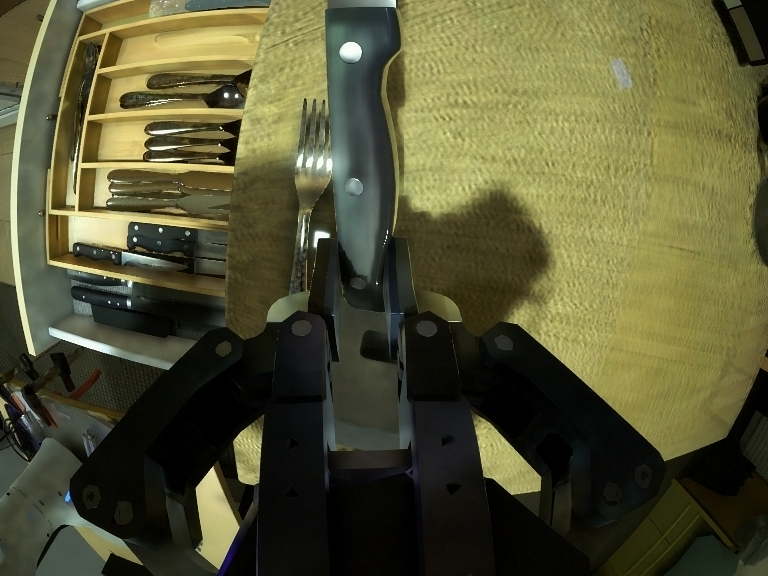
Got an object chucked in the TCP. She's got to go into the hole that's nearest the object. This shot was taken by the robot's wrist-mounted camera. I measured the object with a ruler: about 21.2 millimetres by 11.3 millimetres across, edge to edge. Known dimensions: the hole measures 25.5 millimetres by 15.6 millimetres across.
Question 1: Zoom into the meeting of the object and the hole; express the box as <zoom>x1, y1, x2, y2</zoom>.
<zoom>190, 110, 480, 400</zoom>
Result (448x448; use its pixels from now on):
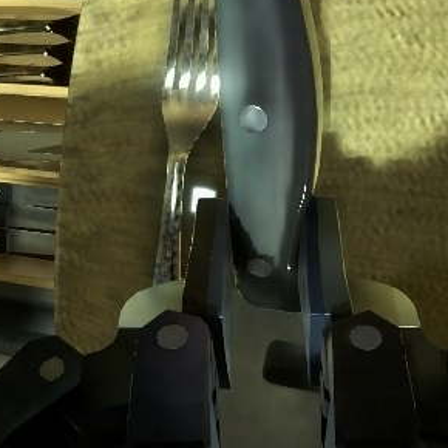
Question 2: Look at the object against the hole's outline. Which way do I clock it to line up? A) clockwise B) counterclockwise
B
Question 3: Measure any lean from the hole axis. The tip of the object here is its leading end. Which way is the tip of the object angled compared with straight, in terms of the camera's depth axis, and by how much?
Toward the camera, 3.6°
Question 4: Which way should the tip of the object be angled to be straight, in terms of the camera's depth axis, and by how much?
Away from the camera, 3.6°
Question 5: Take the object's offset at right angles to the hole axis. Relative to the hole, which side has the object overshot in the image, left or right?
Left
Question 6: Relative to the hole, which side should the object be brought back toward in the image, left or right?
Right
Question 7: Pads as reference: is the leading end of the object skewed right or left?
right
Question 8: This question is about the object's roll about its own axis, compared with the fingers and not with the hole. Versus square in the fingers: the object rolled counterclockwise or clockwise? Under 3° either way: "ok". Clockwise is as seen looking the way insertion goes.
clockwise
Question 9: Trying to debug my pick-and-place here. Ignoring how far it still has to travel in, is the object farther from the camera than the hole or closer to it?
Farther
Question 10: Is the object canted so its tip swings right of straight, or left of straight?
Right
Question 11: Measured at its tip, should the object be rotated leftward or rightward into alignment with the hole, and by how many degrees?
Leftward, 8.4°
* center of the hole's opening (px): (306, 367)
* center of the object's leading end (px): (279, 299)
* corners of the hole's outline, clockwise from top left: (269, 337), (350, 354), (345, 398), (259, 381)
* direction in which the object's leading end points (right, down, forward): [-0.01, 0.71, 0.70]
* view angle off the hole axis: 31.3°
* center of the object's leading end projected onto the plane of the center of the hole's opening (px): (270, 347)
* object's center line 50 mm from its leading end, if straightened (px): (309, 145)
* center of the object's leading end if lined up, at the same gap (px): (320, 322)
